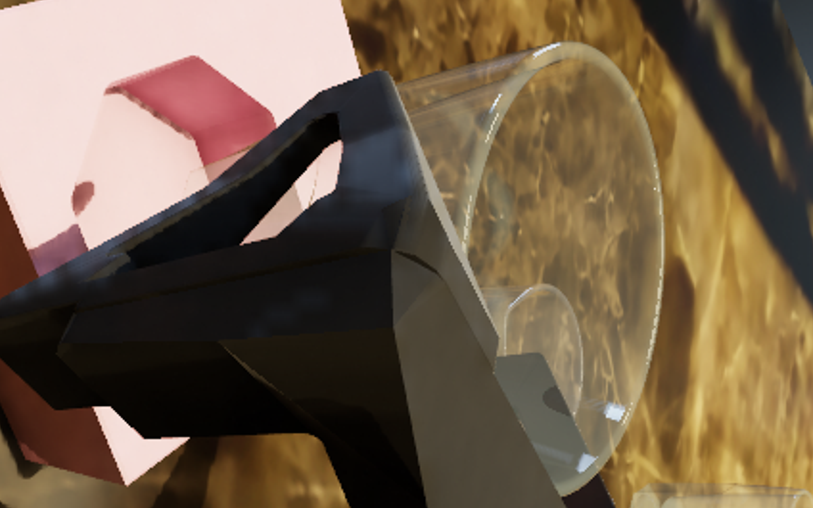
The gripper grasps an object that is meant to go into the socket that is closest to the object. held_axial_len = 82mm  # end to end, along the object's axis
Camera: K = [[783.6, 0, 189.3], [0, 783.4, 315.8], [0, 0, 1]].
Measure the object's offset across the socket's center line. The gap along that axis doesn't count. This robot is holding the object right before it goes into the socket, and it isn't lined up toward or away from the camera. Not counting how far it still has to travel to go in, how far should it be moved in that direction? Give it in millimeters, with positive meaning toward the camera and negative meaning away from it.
+12.3 mm
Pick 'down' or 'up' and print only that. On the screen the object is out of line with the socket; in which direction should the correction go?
up
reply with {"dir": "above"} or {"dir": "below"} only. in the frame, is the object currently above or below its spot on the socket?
{"dir": "below"}
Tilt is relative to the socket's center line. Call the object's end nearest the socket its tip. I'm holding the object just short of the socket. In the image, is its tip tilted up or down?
Up
